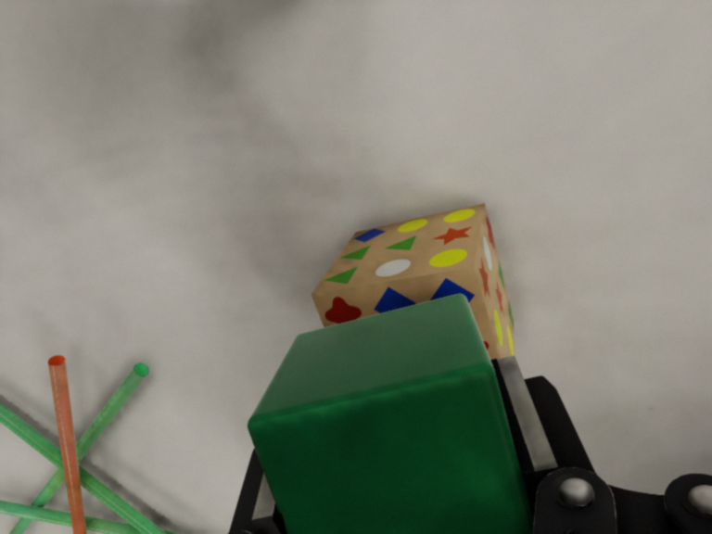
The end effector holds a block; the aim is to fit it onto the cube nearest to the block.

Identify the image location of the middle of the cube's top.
(411, 353)
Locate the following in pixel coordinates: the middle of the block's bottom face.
(400, 391)
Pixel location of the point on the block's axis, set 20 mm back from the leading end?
(400, 427)
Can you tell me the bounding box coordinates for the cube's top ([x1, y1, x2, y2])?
[309, 265, 515, 424]
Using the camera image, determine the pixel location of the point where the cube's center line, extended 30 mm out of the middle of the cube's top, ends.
(393, 417)
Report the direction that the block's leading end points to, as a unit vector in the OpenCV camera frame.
[0.09, -0.23, 0.97]
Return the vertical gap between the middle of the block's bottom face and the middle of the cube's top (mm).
19
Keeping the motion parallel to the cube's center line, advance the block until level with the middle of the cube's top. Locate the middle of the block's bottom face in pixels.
(411, 354)
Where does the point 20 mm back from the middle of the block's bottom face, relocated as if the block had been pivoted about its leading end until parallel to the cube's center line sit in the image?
(386, 441)
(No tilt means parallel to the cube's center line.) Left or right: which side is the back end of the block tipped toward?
Right
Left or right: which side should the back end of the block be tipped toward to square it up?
Left
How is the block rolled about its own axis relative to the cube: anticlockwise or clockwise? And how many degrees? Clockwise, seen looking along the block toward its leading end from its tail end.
0 degrees
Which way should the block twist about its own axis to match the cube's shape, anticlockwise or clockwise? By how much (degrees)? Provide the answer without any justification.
0 degrees
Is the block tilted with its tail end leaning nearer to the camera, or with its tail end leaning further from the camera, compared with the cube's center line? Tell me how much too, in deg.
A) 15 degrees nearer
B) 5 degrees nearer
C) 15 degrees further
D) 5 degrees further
A
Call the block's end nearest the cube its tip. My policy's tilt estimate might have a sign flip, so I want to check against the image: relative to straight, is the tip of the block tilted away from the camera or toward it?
The tip is tilted away from the camera.
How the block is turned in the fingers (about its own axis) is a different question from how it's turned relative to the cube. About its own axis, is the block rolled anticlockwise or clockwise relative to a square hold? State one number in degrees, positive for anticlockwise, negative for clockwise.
0
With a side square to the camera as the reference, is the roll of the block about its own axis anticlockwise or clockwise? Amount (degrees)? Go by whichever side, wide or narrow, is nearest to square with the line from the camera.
17 degrees anticlockwise
